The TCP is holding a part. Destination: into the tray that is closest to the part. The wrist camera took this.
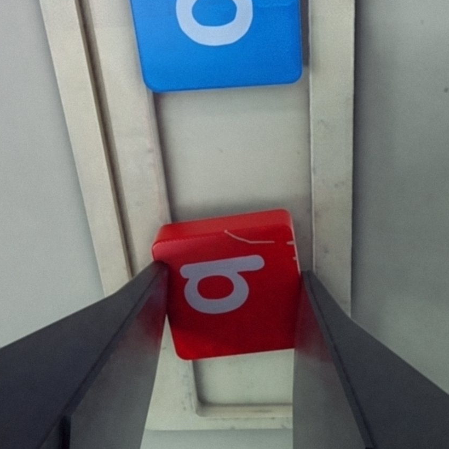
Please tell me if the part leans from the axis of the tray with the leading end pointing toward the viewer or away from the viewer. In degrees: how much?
8 deg away
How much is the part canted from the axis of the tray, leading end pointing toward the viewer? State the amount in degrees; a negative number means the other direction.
-8
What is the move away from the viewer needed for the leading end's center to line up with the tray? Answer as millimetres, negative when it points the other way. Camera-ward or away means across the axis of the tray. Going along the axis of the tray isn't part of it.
-0.4
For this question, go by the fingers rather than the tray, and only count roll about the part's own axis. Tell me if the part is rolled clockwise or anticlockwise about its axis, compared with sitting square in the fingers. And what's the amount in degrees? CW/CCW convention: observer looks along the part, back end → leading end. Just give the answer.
15 deg anticlockwise
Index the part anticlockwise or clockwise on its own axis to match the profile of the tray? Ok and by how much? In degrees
6 deg clockwise
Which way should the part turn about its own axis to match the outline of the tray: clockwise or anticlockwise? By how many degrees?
6 deg clockwise
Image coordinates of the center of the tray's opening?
(243, 267)
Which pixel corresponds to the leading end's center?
(234, 276)
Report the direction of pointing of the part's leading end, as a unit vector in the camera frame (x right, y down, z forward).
[0.04, -0.37, 0.93]
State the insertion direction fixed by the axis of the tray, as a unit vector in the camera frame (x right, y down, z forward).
[0.05, -0.49, 0.87]
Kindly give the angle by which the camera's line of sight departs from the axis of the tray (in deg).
36
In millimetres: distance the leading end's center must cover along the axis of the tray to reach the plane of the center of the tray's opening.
3.3 mm
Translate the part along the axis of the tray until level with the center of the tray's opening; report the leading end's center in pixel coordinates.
(234, 268)
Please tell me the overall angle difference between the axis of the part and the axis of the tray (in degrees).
8
